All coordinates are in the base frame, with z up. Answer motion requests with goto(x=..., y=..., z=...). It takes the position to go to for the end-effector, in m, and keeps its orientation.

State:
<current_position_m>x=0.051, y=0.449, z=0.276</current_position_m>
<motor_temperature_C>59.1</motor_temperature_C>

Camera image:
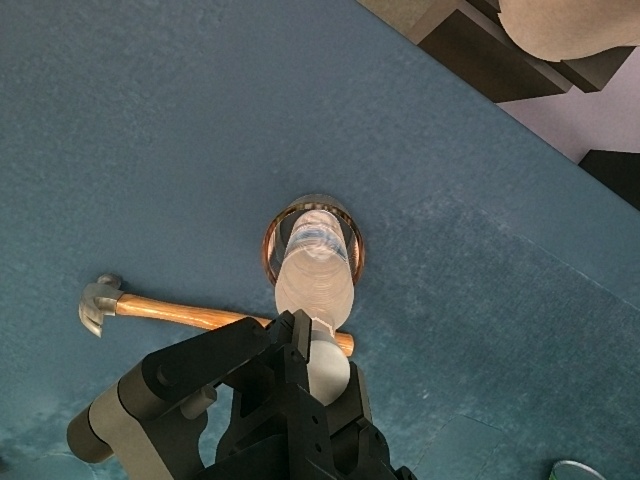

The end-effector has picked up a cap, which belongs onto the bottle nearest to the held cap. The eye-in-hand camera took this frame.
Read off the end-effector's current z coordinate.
0.276

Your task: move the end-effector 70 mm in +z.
goto(x=0.051, y=0.449, z=0.346)

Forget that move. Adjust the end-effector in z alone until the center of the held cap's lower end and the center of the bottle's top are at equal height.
goto(x=0.051, y=0.449, z=0.241)
